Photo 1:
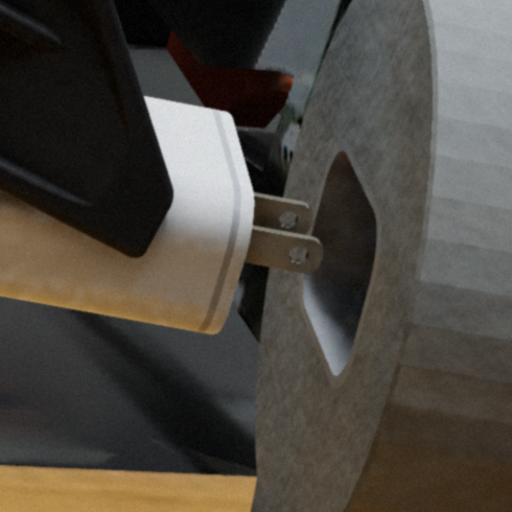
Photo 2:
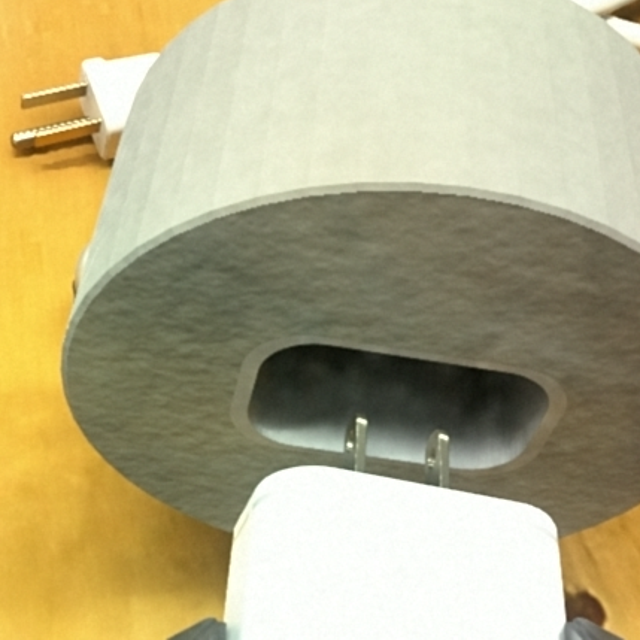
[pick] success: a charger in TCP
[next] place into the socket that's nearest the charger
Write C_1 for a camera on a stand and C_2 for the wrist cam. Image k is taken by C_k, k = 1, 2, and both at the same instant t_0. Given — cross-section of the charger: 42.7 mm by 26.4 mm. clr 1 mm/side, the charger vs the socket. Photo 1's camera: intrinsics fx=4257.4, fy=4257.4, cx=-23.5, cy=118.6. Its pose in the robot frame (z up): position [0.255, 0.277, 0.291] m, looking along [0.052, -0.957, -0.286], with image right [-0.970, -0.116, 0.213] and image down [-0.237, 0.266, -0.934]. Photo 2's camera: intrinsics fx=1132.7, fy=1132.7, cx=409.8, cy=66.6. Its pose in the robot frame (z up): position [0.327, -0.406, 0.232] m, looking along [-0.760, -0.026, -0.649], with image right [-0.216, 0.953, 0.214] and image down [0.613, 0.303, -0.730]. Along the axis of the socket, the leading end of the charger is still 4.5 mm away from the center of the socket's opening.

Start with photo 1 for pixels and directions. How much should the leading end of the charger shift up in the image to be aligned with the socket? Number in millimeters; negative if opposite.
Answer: -2.9
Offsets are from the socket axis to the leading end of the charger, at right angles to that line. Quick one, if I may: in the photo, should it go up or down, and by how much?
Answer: Down, 2.9 mm
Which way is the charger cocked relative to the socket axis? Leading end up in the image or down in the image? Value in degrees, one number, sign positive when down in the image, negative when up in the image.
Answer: 0
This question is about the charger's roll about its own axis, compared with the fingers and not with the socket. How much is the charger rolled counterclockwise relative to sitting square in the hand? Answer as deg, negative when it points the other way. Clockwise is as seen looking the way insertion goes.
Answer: -19
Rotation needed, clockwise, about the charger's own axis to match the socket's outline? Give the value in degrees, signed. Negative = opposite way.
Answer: -6
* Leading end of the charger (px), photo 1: [316, 239]
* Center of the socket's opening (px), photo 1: [338, 261]
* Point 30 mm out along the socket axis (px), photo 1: [163, 230]
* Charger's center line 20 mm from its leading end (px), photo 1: [199, 217]
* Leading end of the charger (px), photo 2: [396, 426]
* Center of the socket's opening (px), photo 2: [397, 410]
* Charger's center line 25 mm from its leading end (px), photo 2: [394, 595]
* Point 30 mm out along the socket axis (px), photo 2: [392, 609]
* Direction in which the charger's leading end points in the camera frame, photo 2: [0.00, -0.66, 0.75]
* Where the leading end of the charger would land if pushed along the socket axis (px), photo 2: [397, 400]
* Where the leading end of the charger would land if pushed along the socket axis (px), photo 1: [342, 244]
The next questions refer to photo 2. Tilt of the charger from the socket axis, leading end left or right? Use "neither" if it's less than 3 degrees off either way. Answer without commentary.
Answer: neither
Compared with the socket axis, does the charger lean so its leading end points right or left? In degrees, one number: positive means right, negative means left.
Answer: -1
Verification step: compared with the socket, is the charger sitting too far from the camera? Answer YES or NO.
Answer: NO
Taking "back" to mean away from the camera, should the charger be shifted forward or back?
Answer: back
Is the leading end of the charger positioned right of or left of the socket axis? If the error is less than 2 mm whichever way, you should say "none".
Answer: none
